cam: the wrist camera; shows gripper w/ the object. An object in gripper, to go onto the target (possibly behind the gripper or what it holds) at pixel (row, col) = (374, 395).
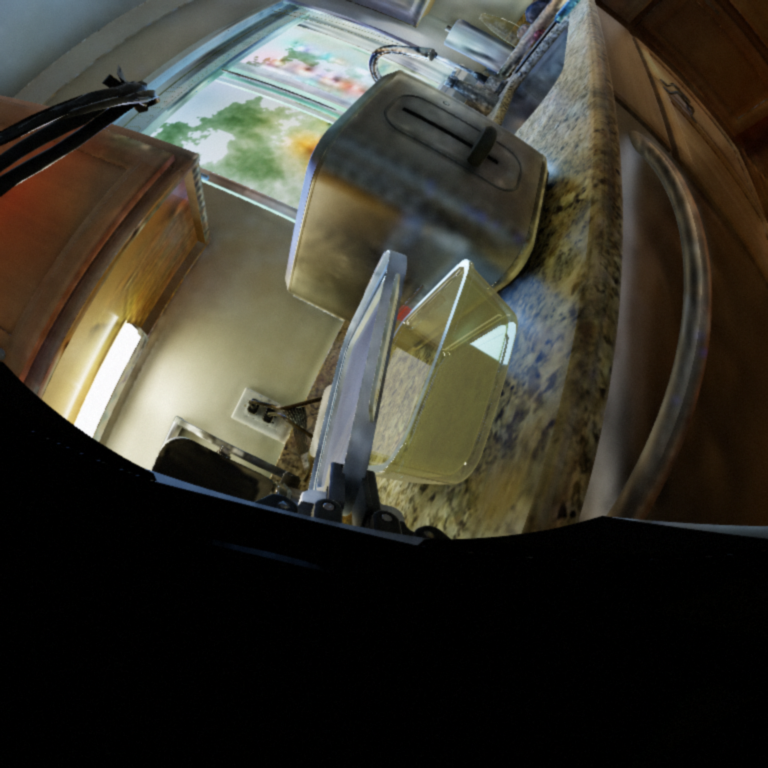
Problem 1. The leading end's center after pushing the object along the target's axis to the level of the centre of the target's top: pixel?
(381, 409)
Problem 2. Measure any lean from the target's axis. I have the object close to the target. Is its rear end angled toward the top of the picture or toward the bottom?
Bottom
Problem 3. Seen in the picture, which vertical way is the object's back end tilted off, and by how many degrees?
Down, 11°
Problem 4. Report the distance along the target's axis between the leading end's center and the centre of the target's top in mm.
22 mm
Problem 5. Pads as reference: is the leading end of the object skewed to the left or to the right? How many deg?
88° right
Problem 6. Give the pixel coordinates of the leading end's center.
(355, 397)
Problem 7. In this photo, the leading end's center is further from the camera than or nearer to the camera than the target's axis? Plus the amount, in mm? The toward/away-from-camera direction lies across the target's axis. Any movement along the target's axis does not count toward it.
Hard to tell from this view: probably between 22 mm nearer and 6 mm nearer. I'd look again from closer, or from another side.
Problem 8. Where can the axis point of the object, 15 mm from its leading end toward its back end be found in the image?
(335, 392)
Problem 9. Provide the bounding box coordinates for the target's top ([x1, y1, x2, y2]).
[333, 244, 477, 474]
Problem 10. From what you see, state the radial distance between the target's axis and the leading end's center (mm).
31
